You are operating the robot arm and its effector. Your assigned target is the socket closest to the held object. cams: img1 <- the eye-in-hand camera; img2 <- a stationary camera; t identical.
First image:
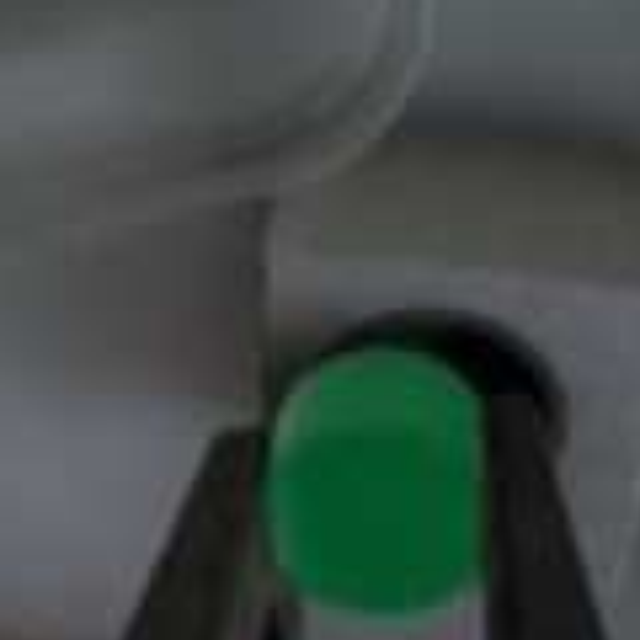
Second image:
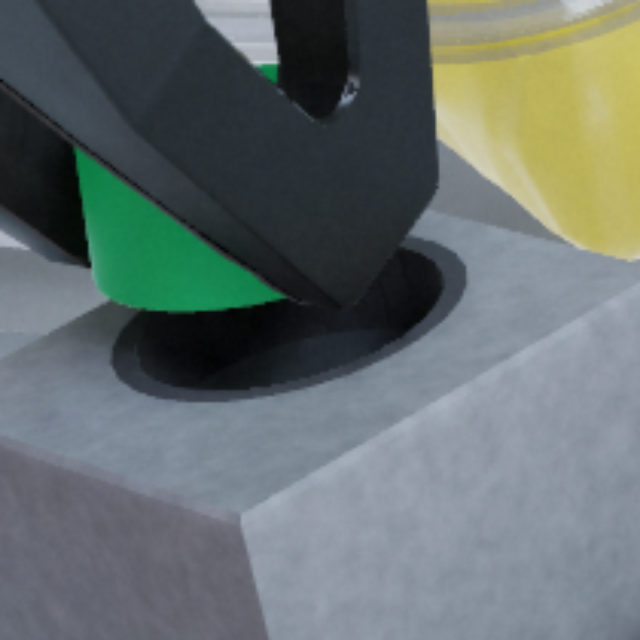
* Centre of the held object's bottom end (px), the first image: (384, 447)
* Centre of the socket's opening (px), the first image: (432, 424)
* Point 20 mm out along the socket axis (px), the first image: (426, 576)
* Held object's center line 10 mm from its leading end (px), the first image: (378, 511)
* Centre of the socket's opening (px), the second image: (289, 315)
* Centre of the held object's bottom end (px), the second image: (236, 261)
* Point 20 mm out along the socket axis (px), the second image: (229, 68)
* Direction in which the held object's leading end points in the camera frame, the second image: [0.12, 0.96, 0.27]
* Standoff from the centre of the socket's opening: 3.7 mm
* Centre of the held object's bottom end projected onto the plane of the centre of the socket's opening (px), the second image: (247, 306)
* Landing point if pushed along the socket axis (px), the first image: (386, 422)
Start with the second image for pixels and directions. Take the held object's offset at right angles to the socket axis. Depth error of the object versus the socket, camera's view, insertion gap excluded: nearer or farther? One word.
farther
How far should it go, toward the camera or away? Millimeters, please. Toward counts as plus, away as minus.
+3.6 mm
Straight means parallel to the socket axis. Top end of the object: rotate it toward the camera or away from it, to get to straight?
Toward
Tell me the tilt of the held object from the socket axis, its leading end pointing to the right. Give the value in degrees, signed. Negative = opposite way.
-6
